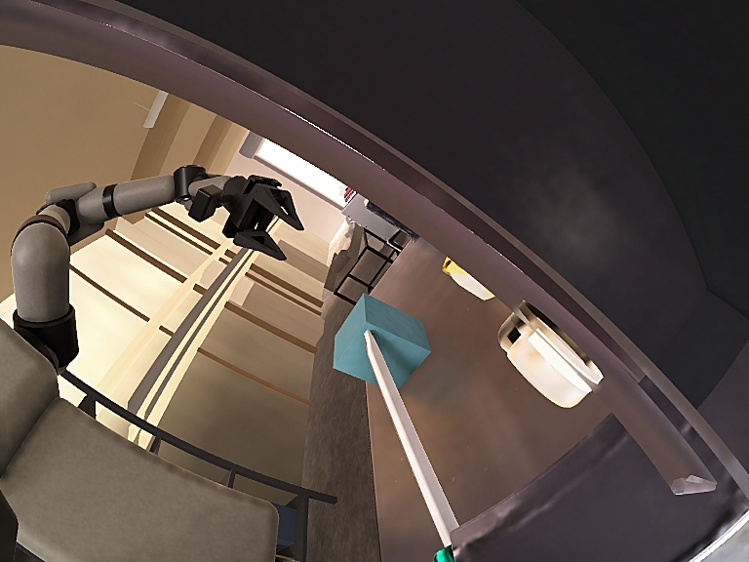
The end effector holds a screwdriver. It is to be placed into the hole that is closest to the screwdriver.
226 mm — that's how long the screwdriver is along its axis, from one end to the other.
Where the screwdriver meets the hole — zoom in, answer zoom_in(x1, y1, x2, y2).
zoom_in(310, 270, 410, 370)
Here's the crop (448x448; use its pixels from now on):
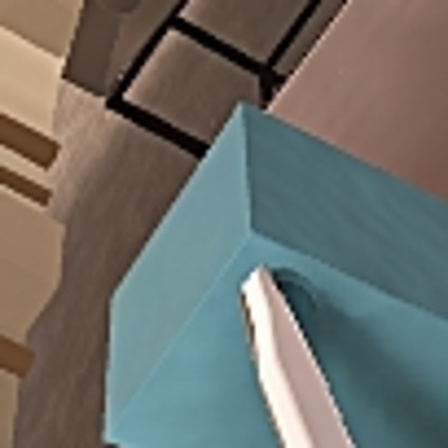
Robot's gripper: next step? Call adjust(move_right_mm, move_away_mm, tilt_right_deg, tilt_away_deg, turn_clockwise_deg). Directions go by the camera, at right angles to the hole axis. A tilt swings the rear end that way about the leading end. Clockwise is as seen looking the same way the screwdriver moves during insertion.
adjust(3.5, 8.9, -9, 0, 0)
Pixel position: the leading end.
(250, 280)
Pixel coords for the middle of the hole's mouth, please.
(278, 309)
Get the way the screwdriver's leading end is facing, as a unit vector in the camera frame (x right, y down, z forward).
[-0.23, -0.43, 0.88]
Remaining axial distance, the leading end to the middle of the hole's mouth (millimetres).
5 mm
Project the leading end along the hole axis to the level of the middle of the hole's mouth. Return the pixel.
(249, 260)
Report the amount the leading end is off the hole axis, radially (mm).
10
